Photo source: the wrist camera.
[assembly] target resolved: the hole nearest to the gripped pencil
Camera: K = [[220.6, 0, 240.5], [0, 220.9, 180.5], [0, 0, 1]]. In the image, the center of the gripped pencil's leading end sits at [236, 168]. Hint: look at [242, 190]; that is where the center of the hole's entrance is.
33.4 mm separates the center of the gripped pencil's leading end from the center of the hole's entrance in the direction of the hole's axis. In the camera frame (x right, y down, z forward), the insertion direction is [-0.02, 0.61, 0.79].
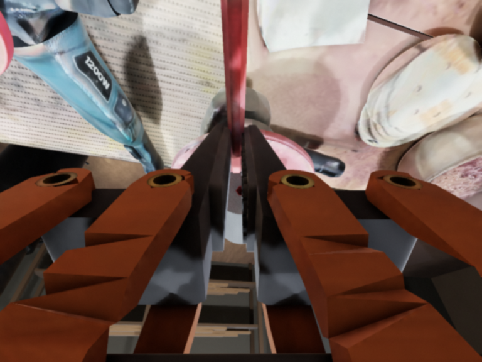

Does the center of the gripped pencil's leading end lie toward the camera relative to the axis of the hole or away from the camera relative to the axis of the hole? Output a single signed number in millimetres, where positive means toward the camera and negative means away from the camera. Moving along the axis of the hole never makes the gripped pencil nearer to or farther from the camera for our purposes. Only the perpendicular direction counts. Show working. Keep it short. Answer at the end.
Leading end at [236, 168], hole at [242, 190]
Gap along the axis ≈ 33.4 mm
Pushed straight in, it lands at [236, 198]
Its miss has a component of 8.3 px toward the camera
Scale that way ≈ 1.13 px/mm
Offset = 8.3 / 1.13 = 7.3 mm
=> 7.3

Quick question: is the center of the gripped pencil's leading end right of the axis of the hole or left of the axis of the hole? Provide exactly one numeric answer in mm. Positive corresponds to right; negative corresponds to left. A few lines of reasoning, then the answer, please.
Leading end at [236, 168], hole at [242, 190]
Gap along the axis ≈ 33.4 mm
Pushed straight in, it lands at [236, 198]
Its miss has a component of 5.8 px left
Scale that way ≈ 1.37 px/mm
Offset = 5.8 / 1.37 = 4.2 mm
=> -4.2

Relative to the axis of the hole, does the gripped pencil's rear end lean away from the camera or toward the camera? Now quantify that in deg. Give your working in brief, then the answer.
If it were straight, the gripped pencil would be seen about 41° from end-on
It's seen about 32° from end-on
Its rear end leans 41 - 32 = 9° toward the camera, so its leading end points away from the camera
=> toward, 9°
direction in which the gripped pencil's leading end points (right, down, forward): [-0.01, 0.48, 0.88]
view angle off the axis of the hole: 35°
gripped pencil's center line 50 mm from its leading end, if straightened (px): [236, 90]
